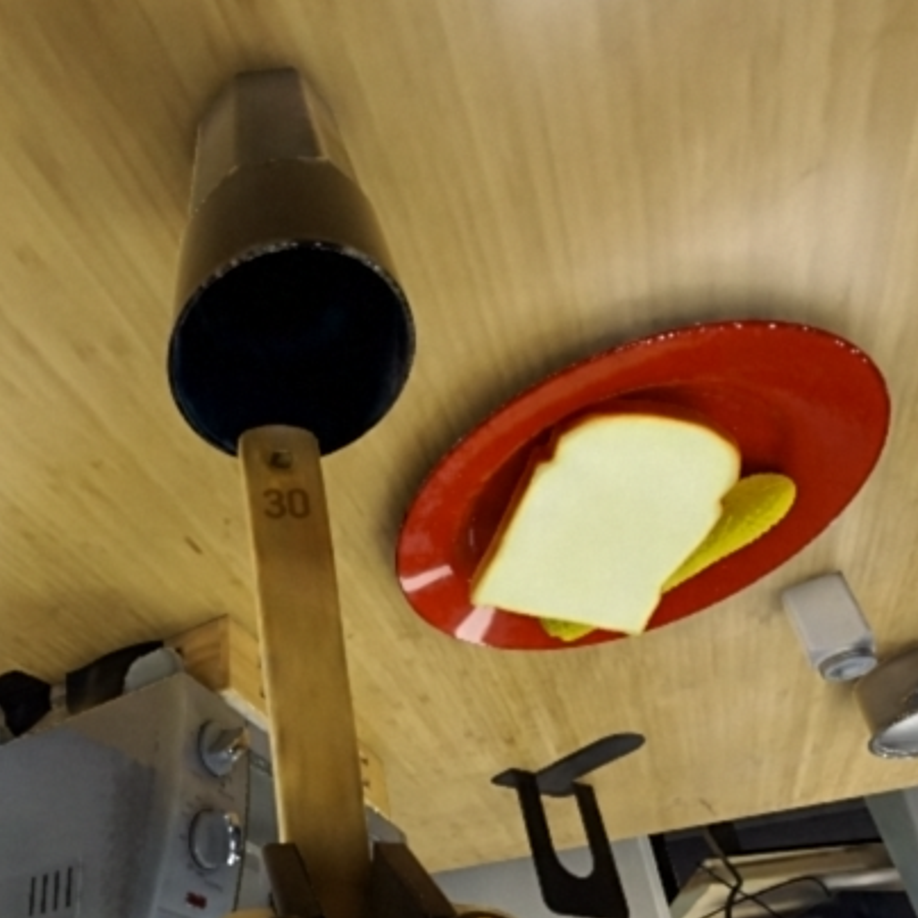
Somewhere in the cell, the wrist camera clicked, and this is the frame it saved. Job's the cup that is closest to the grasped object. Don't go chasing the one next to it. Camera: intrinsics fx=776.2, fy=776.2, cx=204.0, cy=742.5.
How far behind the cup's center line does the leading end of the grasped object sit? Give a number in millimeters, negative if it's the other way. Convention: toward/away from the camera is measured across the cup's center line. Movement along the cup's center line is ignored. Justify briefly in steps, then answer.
Leading end at [274, 434], cup at [289, 369]
Gap along the axis ≈ 16.6 mm
Pushed straight in, it lands at [271, 398]
Its miss has a component of 26.0 px away from the viewer
Scale that way ≈ 2.71 px/mm
Offset = 26.0 / 2.71 = 9.6 mm
Answer: 9.6
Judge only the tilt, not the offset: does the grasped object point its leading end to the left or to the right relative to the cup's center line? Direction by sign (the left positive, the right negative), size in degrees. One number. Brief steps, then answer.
Leading end at [274, 434]
50 mm back along its center line: [288, 558]
If it were straight, that would be at [285, 557]
The difference has a component of 3.4 px to the right
At about 3.55 px/mm, that's 3.4 / 3.55 = 1.0 mm
Its tail end leans asin(1.0 / 50) = 1° that way, so its leading end points to the left
Answer: 1
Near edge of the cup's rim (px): [280, 250]
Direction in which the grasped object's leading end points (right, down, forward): [-0.04, -0.89, 0.46]
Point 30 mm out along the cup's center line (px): [297, 436]
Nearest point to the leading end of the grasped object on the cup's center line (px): [293, 405]
